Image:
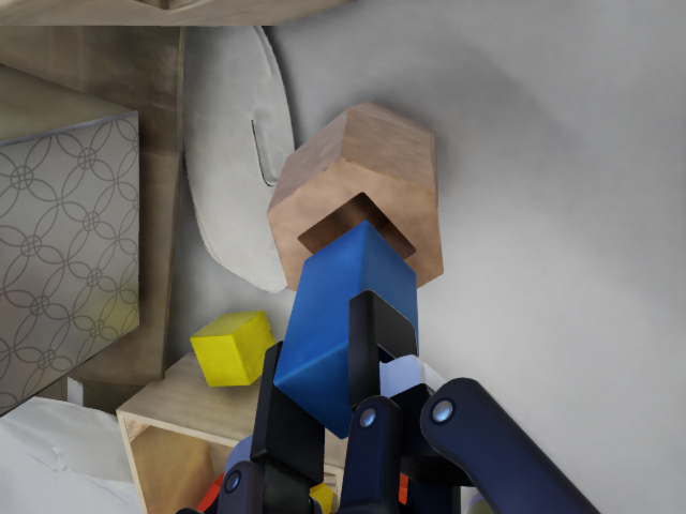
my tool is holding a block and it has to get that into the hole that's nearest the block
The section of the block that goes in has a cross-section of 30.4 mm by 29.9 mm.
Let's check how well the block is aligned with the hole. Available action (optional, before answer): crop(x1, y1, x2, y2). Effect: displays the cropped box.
crop(180, 160, 430, 410)
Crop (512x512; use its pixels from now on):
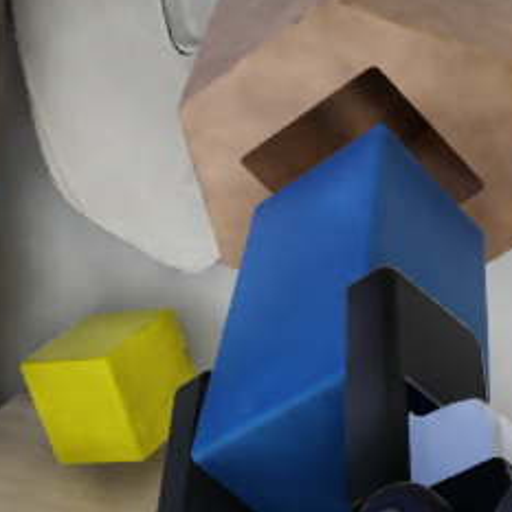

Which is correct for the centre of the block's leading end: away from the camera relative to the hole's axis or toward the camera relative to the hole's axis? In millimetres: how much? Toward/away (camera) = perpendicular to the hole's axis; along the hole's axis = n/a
away, 9 mm

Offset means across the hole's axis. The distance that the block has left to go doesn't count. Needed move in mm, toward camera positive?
9 mm

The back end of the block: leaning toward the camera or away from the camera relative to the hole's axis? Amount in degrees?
away, 0.9 deg

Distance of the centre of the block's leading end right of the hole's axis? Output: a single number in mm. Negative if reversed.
+2

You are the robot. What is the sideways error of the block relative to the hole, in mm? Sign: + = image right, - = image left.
+2 mm

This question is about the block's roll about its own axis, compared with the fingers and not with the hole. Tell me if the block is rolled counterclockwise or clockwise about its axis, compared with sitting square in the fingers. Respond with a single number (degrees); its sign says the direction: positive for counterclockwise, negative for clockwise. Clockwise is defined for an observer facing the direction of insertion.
0.0

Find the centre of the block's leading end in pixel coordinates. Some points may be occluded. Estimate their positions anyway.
x=370, y=220

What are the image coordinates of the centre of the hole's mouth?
x=362, y=174

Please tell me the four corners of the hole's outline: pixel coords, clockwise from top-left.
x=237, y=160, x=374, y=62, x=488, y=188, x=353, y=272

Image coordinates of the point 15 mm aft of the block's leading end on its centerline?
x=365, y=273

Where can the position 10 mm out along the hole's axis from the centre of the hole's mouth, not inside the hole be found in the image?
x=359, y=206

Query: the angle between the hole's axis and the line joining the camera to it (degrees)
33.0 deg

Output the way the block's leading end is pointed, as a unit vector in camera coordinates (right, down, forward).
[0.08, -0.57, 0.82]

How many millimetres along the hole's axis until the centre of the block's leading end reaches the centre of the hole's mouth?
1 mm

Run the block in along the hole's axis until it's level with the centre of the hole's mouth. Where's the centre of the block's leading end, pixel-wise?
x=370, y=216

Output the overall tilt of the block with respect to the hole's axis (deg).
1.1 deg
